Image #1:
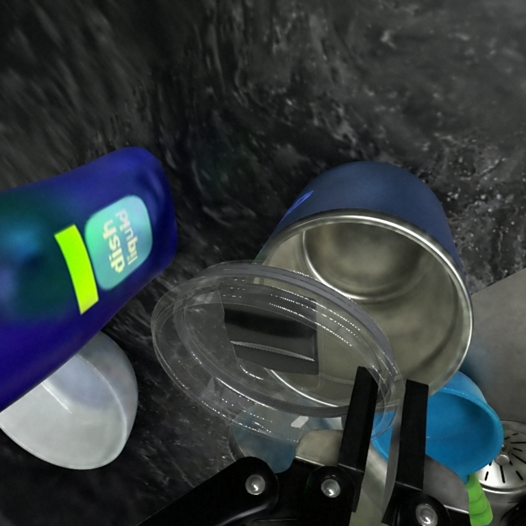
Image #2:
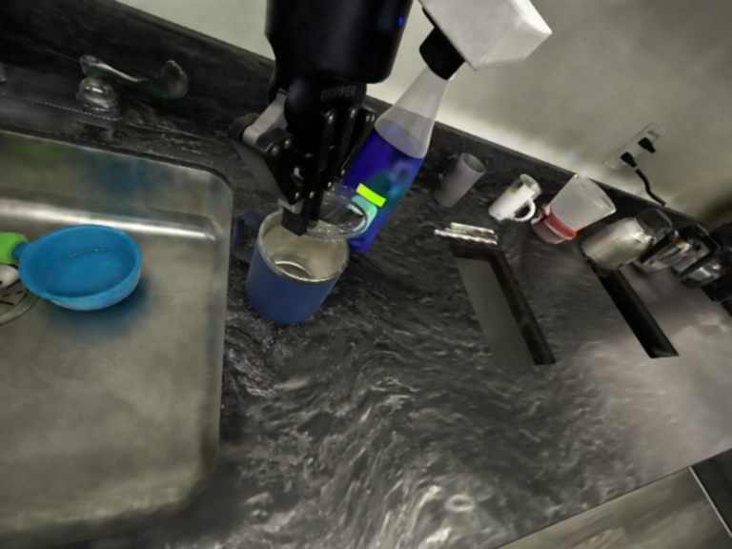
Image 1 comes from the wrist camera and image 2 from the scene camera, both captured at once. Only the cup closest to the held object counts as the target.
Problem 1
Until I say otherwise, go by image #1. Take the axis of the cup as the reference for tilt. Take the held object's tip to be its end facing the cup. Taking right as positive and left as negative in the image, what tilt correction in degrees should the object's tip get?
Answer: -2°

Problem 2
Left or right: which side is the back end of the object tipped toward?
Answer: Left

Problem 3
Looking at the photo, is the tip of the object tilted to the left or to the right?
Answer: To the right.

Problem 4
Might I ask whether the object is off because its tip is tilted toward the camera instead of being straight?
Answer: Yes

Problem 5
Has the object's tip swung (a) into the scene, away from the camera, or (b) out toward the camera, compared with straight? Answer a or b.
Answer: b

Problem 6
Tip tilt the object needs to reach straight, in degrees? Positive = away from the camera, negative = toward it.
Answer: +20°

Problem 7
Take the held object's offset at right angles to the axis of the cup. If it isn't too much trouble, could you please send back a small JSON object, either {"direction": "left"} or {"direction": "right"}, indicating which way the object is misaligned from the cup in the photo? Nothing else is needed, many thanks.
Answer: {"direction": "left"}
